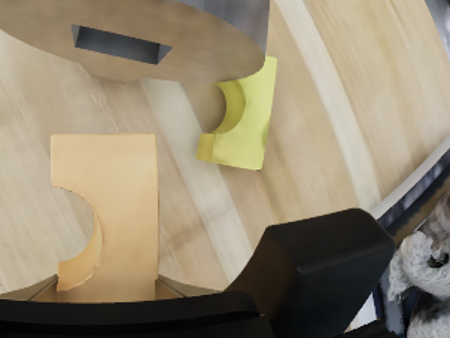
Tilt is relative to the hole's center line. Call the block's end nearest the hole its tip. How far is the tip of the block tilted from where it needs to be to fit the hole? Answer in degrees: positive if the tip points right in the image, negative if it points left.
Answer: -13°
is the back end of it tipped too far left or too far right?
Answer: right
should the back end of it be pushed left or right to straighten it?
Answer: left
